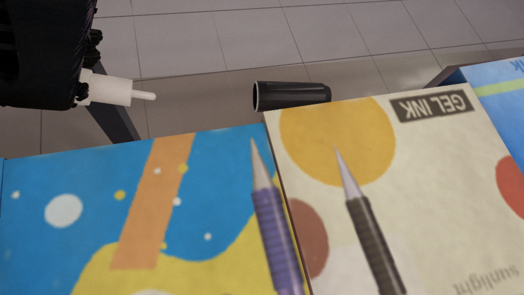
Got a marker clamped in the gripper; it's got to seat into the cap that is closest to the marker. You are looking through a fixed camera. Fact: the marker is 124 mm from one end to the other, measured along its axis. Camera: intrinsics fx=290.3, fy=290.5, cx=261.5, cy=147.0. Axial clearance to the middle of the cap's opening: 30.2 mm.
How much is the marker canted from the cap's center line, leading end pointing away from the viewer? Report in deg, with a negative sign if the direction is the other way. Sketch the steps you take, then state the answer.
If it were straight, the marker would be seen about 100° from end-on
It's seen about 88° from end-on
Its rear end leans 100 - 88 = 12° toward the viewer, so its leading end points away from the viewer
Final answer: 12
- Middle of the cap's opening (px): (254, 96)
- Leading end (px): (155, 97)
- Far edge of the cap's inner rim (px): (253, 96)
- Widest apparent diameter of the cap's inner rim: 27 px
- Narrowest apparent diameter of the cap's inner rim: 4 px
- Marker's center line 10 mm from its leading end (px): (117, 91)
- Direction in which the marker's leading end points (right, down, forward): [0.92, 0.10, 0.38]
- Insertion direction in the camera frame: [0.98, -0.02, 0.17]
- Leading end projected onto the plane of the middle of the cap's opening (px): (259, 97)
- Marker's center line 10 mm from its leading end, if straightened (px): (119, 96)
